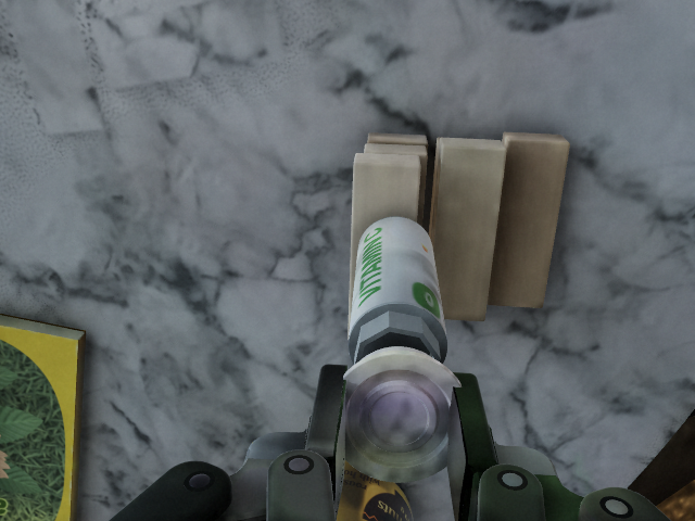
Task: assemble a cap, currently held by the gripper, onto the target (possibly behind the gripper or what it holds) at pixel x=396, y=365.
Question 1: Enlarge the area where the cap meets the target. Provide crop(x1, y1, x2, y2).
crop(280, 280, 500, 500)
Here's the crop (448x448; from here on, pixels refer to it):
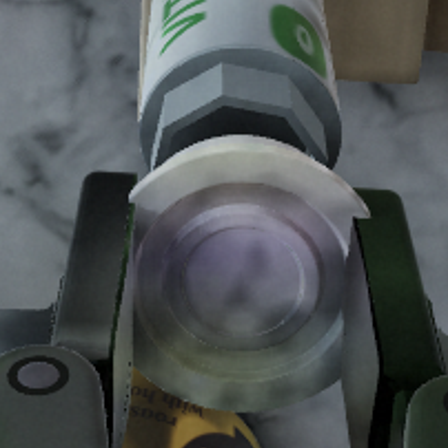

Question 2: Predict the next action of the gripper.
Swing the cap's back end 9° away from the camera, pivoting on its leading end. Shift the cap 5 mm towards the camera. Then slide it straight on.

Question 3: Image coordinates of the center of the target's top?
[237, 172]

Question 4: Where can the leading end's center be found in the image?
[240, 236]

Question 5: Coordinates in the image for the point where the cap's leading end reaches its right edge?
[352, 235]

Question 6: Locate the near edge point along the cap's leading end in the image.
[237, 132]

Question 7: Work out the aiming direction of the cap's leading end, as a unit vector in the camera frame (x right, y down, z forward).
[0.05, -0.25, 0.97]

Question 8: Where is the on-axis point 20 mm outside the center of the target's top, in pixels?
[239, 261]

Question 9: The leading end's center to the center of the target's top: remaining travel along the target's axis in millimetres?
7 mm

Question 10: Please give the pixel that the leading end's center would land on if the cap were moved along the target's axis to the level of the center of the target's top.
[239, 206]

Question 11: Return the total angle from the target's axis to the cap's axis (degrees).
9°
